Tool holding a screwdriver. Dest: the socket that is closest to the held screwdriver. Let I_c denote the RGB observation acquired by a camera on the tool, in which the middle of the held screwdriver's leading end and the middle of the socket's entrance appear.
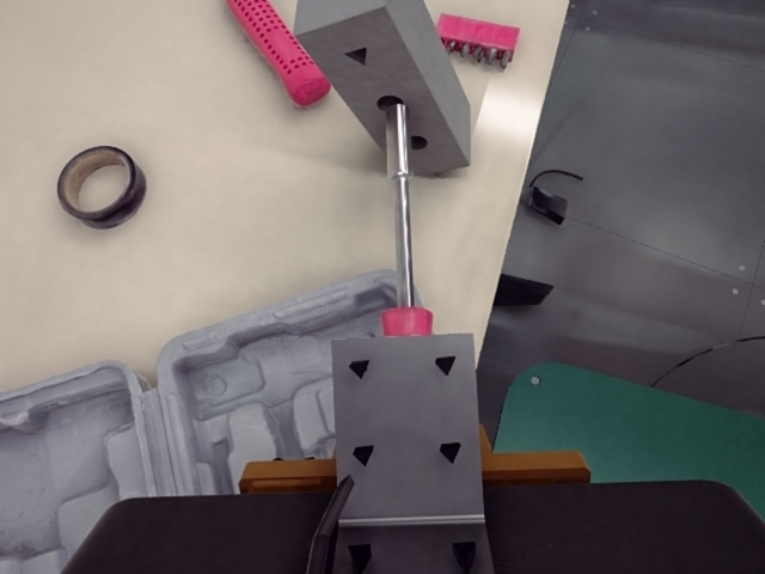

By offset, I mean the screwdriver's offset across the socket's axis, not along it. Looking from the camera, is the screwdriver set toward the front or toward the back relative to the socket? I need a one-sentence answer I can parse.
It is set toward the back.
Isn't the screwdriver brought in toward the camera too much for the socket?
No
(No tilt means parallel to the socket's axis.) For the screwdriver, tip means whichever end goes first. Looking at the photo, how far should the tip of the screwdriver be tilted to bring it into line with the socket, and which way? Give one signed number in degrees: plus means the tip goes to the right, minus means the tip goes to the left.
5°
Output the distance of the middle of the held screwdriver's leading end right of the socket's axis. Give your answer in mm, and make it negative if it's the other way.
3.3
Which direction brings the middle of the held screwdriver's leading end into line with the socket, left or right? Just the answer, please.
Left
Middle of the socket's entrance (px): [390, 104]
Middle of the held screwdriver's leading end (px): [397, 111]
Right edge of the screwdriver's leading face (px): [409, 111]
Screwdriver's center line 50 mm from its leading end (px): [402, 218]
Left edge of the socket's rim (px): [376, 103]
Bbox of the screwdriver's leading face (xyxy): [385, 103, 409, 118]
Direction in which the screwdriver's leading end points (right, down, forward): [-0.03, -0.94, 0.33]
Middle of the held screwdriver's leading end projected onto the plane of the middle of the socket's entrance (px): [397, 107]
